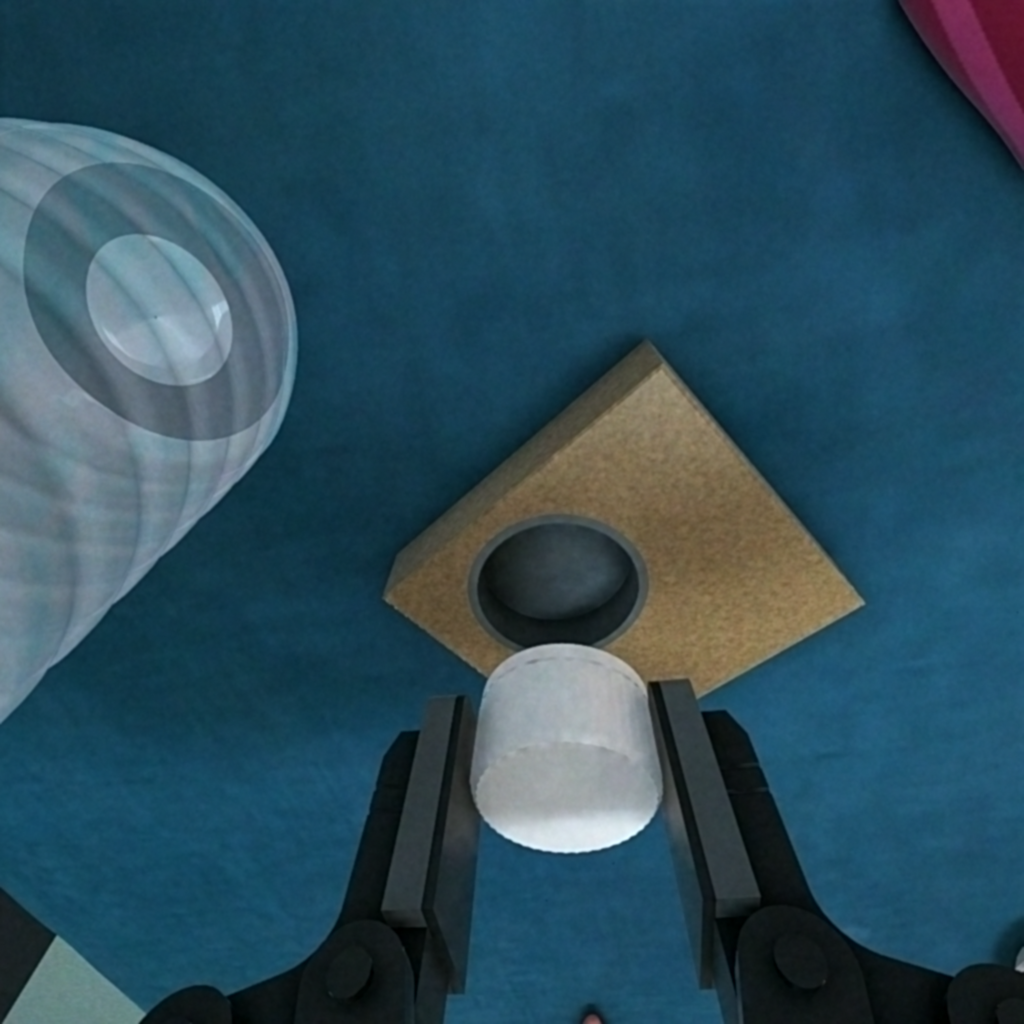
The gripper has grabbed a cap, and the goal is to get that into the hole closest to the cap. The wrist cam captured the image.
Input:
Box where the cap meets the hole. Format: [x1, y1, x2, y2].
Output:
[310, 390, 810, 890]
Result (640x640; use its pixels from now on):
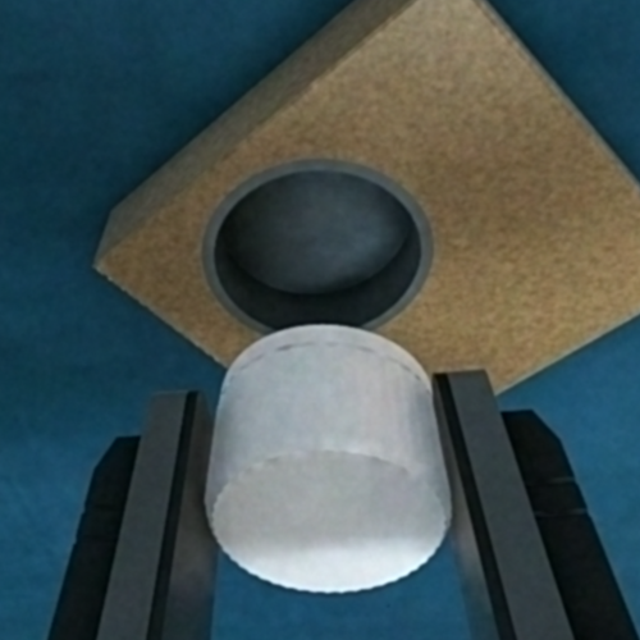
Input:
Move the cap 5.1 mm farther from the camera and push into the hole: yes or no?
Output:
No. That move goes the wrong way. Shift the cap 5.1 mm closer to the camera. Then guide it straight in.
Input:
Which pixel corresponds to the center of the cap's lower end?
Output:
(324, 402)
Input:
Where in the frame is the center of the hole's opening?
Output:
(316, 258)
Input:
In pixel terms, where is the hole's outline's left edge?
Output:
(213, 264)
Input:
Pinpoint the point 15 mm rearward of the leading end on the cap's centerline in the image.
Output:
(327, 490)
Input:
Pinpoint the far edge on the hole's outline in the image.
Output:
(321, 336)
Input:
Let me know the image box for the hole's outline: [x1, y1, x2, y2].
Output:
[213, 170, 421, 335]
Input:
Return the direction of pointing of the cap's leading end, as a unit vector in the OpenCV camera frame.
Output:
[0.04, -0.51, 0.86]
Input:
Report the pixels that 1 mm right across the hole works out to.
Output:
5.5
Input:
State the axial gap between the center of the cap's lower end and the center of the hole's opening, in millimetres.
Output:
28.7
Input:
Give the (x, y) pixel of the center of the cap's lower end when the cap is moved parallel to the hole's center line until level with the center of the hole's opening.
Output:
(317, 280)
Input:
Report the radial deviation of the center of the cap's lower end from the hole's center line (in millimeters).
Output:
5.1
